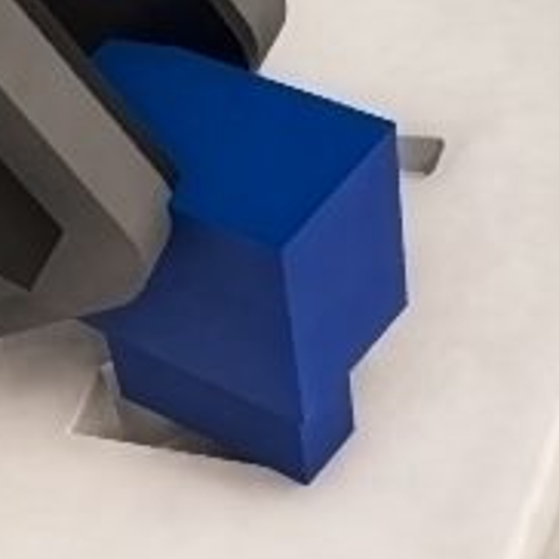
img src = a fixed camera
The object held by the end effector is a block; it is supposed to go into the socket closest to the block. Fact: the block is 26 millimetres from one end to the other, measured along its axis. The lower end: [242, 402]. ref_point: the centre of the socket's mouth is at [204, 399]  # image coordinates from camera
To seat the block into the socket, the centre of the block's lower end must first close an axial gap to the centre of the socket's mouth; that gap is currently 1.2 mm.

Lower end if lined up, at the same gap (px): [200, 388]
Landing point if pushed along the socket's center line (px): [246, 413]
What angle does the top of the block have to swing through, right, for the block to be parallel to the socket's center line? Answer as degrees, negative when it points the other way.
-3.9
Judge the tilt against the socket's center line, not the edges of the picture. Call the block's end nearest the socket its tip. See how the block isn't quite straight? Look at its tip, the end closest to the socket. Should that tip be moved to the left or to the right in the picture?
Right
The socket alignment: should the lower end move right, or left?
Left
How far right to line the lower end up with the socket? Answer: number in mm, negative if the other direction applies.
-3
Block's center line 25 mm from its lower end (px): [197, 145]
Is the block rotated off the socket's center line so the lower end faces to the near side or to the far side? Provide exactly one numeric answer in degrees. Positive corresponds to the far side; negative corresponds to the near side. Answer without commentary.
2.3
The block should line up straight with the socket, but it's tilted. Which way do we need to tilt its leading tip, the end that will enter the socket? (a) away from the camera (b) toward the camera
b
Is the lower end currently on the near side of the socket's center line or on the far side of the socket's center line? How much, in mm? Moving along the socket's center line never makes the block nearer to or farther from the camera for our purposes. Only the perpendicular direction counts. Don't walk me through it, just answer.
Near side, 3 mm
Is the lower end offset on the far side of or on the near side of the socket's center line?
Near side
